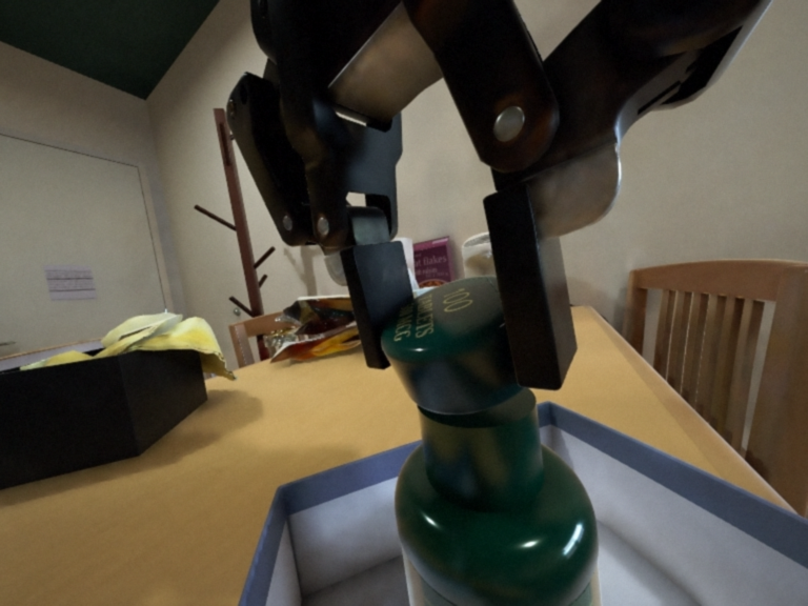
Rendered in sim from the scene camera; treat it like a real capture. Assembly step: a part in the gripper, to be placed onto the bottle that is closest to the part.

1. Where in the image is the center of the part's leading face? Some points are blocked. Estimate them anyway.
[467, 359]
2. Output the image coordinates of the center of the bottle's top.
[472, 396]
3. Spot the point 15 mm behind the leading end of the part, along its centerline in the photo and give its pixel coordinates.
[449, 316]
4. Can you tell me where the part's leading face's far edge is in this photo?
[459, 326]
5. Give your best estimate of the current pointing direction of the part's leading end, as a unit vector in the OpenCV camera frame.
[0.40, 0.85, 0.34]
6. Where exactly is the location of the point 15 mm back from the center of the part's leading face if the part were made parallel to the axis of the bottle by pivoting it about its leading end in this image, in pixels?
[461, 308]
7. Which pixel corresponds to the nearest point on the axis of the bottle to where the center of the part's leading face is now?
[468, 364]
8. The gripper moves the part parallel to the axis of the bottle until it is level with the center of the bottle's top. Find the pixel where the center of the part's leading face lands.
[471, 389]
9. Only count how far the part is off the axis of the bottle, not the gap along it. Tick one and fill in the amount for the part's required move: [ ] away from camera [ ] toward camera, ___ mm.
Toward camera, 4.6 mm
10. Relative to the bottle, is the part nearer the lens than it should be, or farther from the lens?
Farther
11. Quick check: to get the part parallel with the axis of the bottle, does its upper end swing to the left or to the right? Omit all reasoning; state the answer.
right
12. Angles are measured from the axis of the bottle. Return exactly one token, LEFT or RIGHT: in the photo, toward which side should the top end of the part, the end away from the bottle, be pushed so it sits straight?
RIGHT
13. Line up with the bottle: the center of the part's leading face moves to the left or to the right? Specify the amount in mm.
right, 0.2 mm
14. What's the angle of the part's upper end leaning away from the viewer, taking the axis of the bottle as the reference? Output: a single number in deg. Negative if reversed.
-20
